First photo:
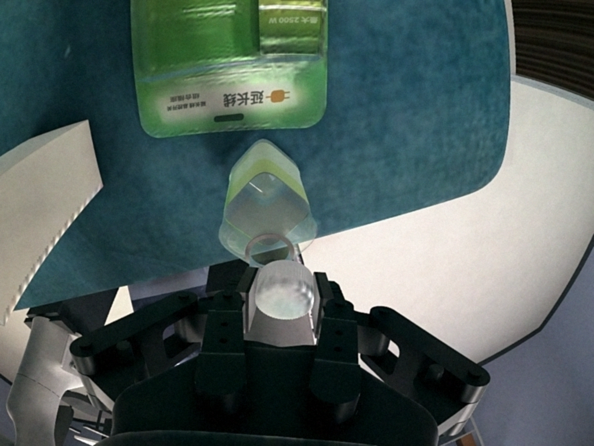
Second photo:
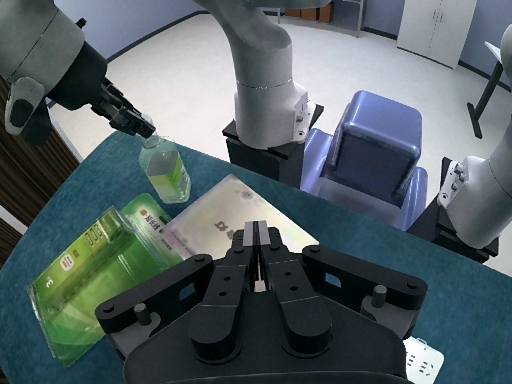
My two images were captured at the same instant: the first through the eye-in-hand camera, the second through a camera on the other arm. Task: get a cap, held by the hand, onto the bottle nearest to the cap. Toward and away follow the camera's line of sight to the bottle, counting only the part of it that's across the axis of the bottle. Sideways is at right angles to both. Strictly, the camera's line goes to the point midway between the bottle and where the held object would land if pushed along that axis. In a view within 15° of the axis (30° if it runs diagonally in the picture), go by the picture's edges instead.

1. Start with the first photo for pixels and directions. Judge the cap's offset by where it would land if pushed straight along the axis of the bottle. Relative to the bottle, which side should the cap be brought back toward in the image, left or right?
Left
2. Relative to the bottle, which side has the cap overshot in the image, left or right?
Right
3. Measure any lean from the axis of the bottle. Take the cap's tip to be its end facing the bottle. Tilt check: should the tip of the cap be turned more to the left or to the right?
left
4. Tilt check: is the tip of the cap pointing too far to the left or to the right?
right
